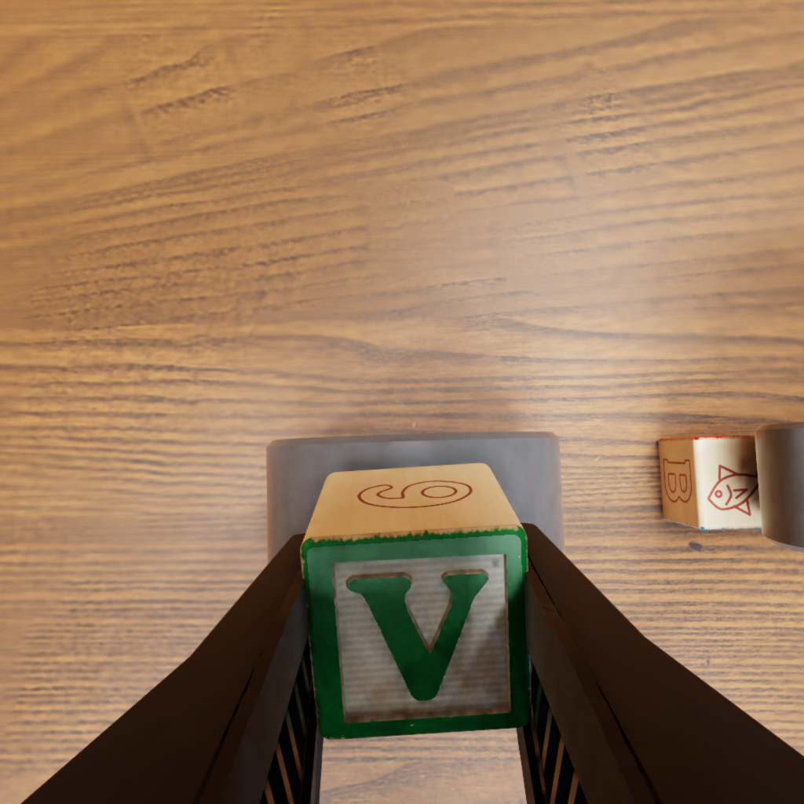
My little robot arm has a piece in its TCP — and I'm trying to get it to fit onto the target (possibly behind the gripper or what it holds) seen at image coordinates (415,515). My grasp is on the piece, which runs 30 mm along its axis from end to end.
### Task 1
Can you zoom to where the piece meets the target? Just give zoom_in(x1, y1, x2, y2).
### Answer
zoom_in(250, 350, 620, 720)
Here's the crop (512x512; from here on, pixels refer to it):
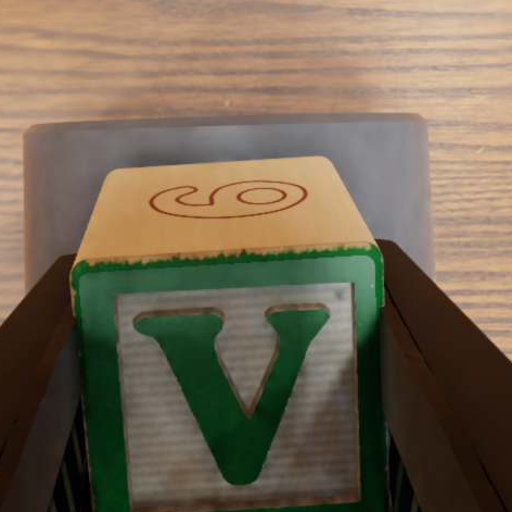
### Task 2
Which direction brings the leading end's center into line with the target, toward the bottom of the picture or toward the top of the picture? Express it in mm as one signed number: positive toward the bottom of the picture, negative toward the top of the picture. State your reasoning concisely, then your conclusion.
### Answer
Leading end at (225, 268), target at (229, 229)
Gap along the axis ≈ 10.9 mm
Pushed straight on, it lands at (224, 256)
Its miss has a component of 26.6 px toward the bottom of the picture
Scale that way ≈ 7.01 px/mm
Offset = 26.6 / 7.01 = 3.8 mm
So: -3.8
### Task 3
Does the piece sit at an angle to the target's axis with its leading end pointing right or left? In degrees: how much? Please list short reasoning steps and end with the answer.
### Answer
Leading end at (225, 268)
30 mm back along its center line: (234, 399)
If it were straight, that would be at (227, 319)
The difference has a component of 7.0 px right
At about 10.54 px/mm, that's 7.0 / 10.54 = 0.7 mm
Its back end leans asin(0.7 / 30) = 1° that way, so its leading end points left
So: Left, 1 degree
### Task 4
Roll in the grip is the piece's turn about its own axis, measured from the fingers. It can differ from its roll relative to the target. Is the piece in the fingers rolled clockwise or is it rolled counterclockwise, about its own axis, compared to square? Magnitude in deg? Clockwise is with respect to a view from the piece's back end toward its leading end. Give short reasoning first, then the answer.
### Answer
Across its leading end, its midline runs from (113, 275) to (336, 261)
Square in the fingers, that would run from (113, 273) to (336, 262)
So it's rolled about 1° counterclockwise
So: Counterclockwise, 1 degree
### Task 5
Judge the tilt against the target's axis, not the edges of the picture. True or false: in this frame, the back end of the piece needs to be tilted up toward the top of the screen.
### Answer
True
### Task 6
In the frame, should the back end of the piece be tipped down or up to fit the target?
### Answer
up
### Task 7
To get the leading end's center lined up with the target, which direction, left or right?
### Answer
Right
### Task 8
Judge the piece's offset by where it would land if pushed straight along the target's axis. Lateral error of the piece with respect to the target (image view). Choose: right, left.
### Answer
Left
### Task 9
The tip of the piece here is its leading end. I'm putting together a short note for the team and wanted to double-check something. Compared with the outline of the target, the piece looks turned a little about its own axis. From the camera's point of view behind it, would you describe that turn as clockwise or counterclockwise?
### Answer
Counterclockwise
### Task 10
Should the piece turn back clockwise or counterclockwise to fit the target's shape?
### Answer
clockwise
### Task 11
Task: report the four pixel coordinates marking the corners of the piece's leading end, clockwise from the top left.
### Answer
(103, 167), (332, 153), (340, 364), (122, 378)
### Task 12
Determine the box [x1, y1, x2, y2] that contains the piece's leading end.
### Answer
[103, 153, 340, 378]
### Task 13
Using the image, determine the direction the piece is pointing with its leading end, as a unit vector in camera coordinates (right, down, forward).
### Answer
[-0.01, -0.18, 0.98]
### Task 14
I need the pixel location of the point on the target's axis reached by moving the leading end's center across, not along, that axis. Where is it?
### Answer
(230, 239)
